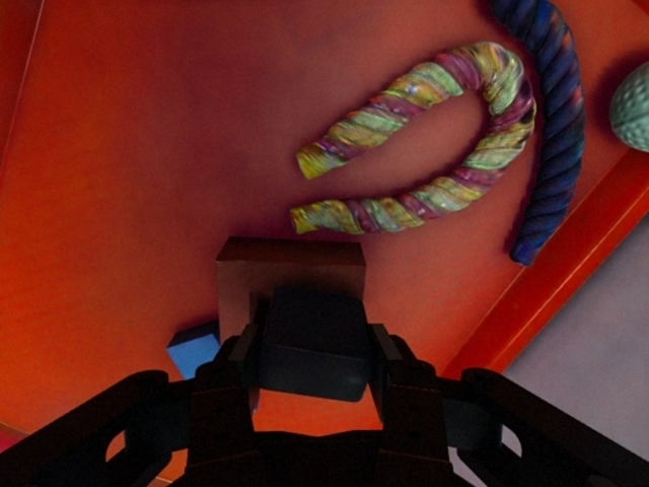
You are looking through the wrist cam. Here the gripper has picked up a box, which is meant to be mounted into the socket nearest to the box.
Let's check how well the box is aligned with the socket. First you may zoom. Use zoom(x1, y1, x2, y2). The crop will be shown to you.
zoom(180, 240, 390, 450)
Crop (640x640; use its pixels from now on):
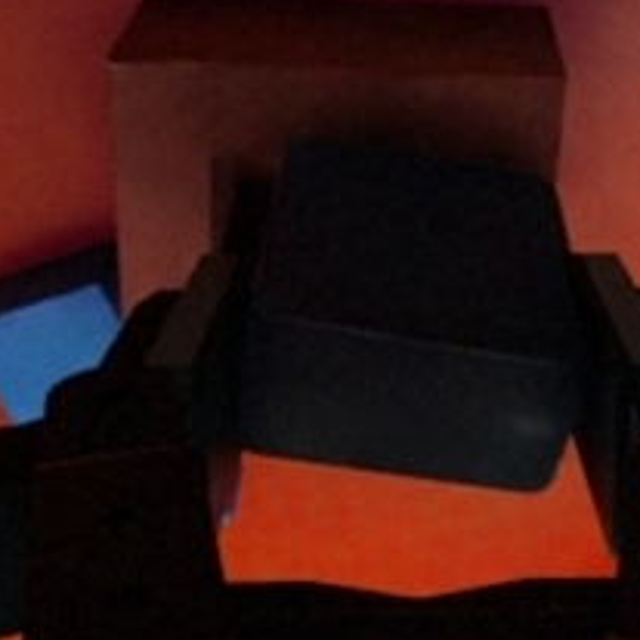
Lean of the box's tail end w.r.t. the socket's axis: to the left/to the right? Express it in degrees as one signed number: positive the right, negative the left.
0.9
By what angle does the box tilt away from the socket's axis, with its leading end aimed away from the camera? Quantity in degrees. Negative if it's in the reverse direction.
-0.8
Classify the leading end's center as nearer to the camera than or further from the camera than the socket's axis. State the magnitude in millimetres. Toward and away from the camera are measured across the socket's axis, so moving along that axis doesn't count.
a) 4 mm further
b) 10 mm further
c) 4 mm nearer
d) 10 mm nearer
c
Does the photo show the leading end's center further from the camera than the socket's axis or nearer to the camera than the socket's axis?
nearer
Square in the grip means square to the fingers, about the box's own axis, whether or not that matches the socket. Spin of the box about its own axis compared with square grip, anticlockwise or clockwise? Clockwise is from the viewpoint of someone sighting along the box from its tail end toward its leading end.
clockwise
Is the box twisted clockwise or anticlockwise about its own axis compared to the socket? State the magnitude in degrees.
clockwise, 8.4 degrees
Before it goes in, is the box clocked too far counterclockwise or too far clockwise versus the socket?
clockwise
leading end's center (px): (408, 213)
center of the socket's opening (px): (344, 225)
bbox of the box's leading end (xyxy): [270, 130, 550, 290]
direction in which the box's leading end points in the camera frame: [-0.03, -0.39, 0.92]
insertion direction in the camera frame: [-0.02, -0.38, 0.93]
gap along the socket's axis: 2 mm
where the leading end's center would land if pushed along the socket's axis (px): (408, 204)
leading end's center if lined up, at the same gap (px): (343, 234)
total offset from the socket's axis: 11 mm
